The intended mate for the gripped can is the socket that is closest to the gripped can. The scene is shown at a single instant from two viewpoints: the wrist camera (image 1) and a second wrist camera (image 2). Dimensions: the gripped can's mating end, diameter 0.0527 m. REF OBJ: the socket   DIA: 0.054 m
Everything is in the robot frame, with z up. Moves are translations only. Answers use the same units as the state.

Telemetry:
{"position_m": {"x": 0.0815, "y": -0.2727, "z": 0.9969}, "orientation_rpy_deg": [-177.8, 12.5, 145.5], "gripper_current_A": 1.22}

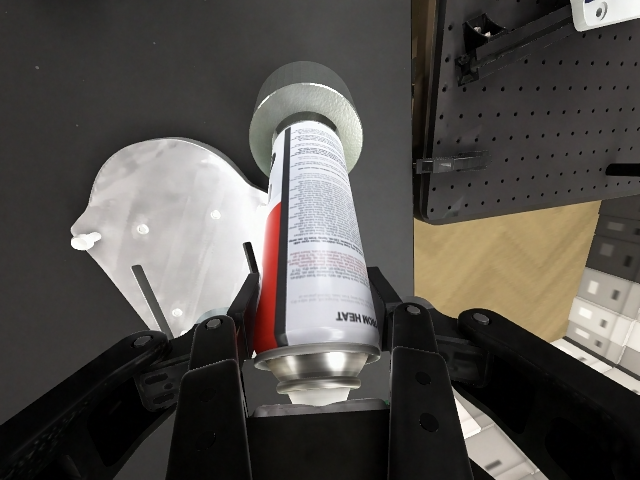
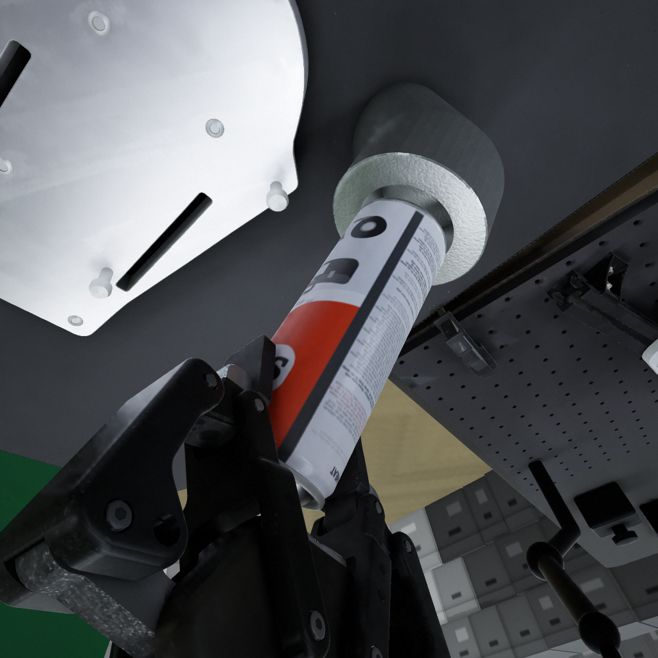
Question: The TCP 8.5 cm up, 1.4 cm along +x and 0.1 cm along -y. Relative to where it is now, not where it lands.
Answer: {"x": 0.0140, "y": -0.0010, "z": 0.0850}
